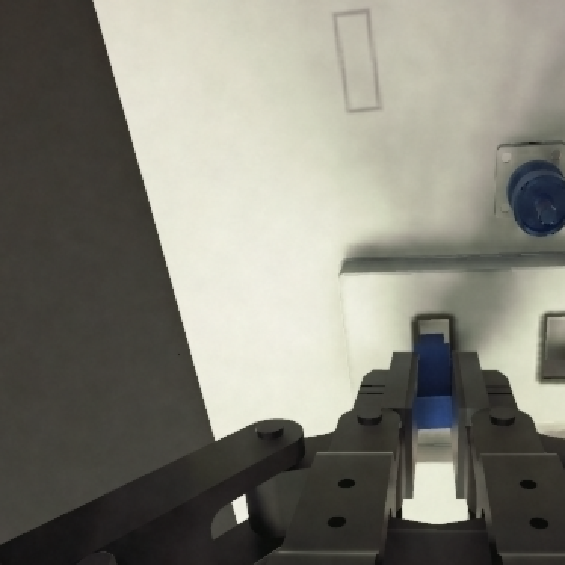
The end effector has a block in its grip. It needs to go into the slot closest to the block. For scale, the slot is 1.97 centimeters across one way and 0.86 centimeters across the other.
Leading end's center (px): [434, 361]
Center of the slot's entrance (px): [435, 351]
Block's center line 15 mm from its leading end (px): [434, 389]
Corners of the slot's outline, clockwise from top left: [419, 320], [450, 320], [450, 380], [421, 380]
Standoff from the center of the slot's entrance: 3 mm
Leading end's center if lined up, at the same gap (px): [435, 356]
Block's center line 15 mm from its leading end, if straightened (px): [434, 389]
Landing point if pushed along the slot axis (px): [434, 356]

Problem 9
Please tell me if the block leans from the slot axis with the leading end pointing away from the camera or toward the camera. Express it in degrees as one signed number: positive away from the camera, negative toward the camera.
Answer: 1

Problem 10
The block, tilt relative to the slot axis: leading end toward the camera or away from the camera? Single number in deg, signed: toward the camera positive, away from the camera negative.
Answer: -1

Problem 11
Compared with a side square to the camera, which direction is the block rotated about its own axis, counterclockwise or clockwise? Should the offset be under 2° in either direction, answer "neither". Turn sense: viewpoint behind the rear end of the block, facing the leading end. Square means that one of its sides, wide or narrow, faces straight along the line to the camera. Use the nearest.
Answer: Counterclockwise
